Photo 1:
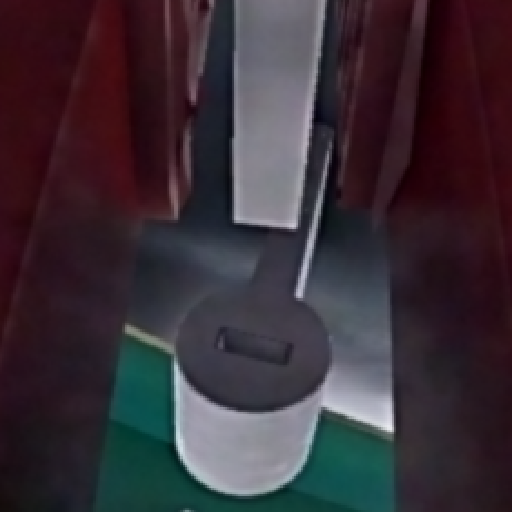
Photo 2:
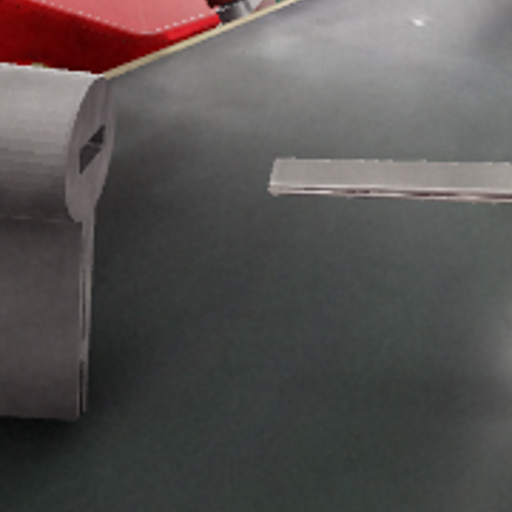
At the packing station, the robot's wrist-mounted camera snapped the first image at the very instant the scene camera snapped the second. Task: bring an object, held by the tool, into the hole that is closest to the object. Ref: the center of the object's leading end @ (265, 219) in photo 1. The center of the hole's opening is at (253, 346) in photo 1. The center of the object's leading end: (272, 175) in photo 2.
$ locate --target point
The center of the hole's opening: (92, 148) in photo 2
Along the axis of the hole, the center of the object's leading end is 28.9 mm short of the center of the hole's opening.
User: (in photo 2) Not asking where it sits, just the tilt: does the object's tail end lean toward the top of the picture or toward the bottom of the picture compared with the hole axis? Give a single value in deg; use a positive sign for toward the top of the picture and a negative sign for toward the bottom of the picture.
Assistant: 4

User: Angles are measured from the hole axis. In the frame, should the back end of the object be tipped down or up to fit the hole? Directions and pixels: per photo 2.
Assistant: down

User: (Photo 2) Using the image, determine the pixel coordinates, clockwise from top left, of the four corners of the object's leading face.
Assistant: (275, 157), (275, 167), (268, 195), (268, 184)

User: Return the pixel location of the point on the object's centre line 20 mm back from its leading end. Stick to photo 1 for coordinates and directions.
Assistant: (273, 118)

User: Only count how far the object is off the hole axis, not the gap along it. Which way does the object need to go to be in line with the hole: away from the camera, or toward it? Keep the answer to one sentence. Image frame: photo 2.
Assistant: It needs to go toward the camera.

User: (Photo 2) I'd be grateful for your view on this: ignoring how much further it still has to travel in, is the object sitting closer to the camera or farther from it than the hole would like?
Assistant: farther

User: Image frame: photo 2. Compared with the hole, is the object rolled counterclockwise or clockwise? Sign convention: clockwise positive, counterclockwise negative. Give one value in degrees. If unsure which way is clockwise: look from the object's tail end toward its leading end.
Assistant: -8

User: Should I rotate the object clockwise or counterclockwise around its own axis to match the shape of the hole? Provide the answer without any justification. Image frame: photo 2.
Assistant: Clockwise

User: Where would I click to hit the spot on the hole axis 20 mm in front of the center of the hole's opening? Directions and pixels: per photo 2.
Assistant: (218, 161)

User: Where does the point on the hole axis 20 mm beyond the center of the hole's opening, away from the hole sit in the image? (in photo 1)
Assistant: (262, 271)

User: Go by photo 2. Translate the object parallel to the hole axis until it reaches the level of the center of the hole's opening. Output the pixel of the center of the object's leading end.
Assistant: (93, 157)

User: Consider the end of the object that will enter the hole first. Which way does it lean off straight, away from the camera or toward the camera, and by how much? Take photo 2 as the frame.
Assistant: Away from the camera, 2°

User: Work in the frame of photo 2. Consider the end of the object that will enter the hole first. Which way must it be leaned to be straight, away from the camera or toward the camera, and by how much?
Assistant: Toward the camera, 2°

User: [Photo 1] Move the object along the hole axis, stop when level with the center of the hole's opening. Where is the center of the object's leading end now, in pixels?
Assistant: (253, 335)

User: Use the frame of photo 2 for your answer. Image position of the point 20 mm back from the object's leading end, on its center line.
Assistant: (391, 180)

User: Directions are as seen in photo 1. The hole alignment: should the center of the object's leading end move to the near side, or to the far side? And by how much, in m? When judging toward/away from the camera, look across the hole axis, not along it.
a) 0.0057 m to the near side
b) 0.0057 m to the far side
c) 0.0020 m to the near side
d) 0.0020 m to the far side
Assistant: c

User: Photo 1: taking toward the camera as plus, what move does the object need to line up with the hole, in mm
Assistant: +2.0 mm
